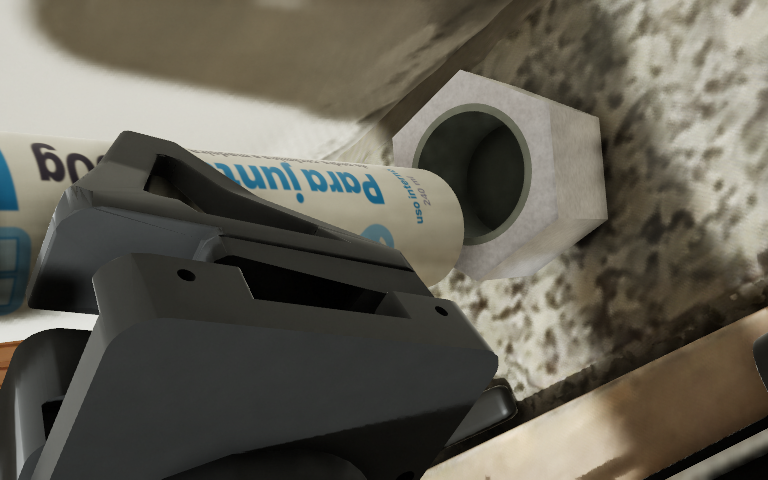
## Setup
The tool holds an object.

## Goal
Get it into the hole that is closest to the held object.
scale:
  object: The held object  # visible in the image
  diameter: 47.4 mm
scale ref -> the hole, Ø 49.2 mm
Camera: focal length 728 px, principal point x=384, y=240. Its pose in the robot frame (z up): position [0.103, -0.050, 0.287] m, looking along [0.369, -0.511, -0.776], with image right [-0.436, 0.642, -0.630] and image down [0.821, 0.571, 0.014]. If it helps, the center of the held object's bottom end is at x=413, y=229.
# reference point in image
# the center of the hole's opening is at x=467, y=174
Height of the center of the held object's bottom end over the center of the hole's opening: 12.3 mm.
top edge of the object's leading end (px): x=415, y=168
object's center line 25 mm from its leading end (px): x=372, y=229
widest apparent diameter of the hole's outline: 127 px
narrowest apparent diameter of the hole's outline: 106 px
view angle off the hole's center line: 33°
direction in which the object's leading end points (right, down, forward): [0.63, -0.02, 0.78]
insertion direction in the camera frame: [0.63, -0.01, 0.78]
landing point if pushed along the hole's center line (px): x=431, y=229

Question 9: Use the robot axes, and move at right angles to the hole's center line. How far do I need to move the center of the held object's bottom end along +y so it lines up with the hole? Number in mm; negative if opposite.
2.5

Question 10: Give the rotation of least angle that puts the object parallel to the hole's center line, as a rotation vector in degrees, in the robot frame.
[0, 0, 0]

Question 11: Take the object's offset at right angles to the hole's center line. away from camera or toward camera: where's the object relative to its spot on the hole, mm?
away from camera, 16.2 mm

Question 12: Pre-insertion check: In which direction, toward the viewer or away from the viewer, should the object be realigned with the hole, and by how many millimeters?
Toward the viewer, 16.2 mm

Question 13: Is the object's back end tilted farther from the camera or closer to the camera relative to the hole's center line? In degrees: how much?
0°

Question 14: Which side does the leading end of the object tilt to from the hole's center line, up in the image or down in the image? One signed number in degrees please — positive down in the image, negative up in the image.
0

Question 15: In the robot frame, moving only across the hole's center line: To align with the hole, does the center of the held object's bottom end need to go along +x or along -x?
-x

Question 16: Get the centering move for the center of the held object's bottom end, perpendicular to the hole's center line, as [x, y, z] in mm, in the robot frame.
[-27.4, 2.5, 0.0]
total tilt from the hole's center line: 0°
